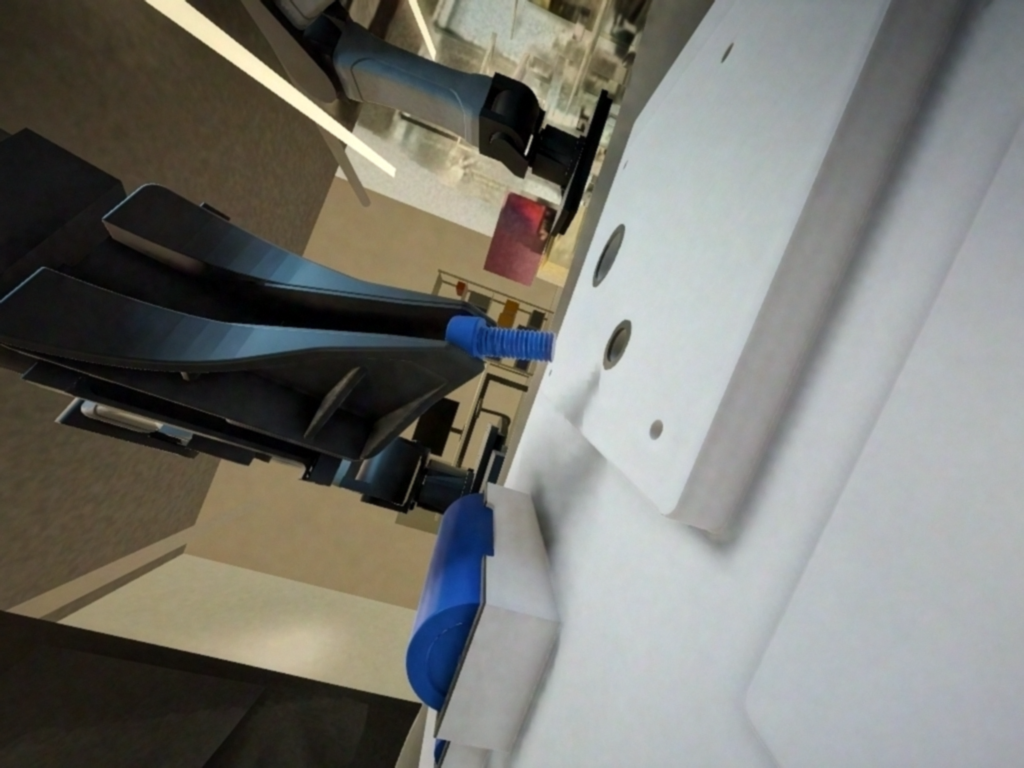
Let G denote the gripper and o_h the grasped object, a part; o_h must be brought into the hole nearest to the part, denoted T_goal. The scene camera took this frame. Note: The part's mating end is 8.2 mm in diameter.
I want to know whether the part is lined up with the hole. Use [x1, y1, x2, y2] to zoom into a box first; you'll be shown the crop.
[400, 230, 680, 510]
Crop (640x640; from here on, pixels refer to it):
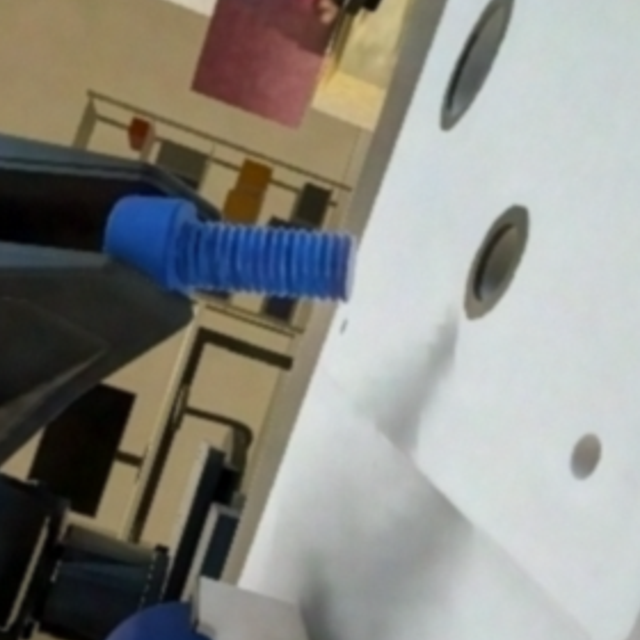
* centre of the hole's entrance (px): [494, 262]
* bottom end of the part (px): [351, 268]
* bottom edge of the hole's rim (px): [478, 301]
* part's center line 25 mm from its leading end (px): [149, 250]
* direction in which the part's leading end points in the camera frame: [0.97, 0.12, -0.23]
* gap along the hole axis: 13 mm
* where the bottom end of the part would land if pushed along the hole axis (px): [454, 305]
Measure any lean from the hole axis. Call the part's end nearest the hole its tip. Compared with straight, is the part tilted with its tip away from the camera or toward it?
It's tilted with its tip toward the camera.
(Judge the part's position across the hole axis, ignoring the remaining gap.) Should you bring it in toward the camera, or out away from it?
In toward the camera
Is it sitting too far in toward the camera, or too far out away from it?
Too far out away from it
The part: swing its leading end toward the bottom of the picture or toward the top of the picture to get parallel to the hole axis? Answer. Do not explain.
down
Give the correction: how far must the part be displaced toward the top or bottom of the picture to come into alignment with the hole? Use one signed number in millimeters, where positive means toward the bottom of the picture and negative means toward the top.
-6 mm
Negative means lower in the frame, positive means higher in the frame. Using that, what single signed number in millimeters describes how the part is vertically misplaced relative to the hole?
-6 mm
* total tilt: 23°
